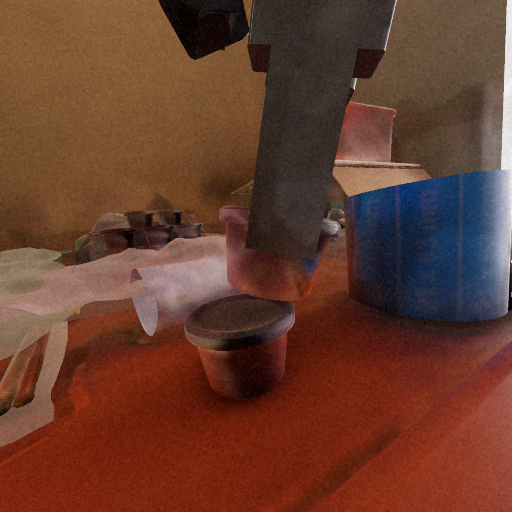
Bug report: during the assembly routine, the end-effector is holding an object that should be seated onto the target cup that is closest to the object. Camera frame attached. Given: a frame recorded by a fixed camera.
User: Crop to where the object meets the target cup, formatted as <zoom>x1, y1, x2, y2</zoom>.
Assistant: <zoom>130, 150, 420, 440</zoom>
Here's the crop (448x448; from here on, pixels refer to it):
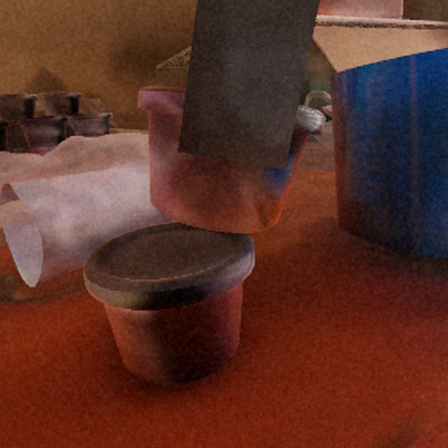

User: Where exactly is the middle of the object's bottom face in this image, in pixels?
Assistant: [212, 210]

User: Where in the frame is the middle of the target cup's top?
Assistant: [169, 245]

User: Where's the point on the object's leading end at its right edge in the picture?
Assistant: [274, 218]

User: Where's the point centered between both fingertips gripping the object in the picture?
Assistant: [235, 142]

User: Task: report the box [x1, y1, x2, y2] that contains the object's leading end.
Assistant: [149, 193, 277, 234]

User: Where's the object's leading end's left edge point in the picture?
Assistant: [149, 202]

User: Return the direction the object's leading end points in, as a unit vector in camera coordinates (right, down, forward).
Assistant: [-0.15, 0.98, 0.14]

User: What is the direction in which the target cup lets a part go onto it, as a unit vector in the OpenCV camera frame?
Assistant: [0.10, 0.99, 0.12]

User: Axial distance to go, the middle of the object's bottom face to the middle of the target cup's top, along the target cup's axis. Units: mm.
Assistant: 8.1 mm

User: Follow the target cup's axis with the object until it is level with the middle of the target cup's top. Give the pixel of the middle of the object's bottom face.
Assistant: [216, 243]

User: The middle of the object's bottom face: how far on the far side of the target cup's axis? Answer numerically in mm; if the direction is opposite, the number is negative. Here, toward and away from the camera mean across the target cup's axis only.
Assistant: -2.5

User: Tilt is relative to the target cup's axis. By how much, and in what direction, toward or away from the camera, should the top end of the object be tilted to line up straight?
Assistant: 2° away from the camera

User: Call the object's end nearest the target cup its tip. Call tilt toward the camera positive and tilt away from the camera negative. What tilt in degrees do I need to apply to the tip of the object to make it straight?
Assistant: +2°

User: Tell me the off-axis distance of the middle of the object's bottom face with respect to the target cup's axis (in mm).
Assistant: 11.6 mm
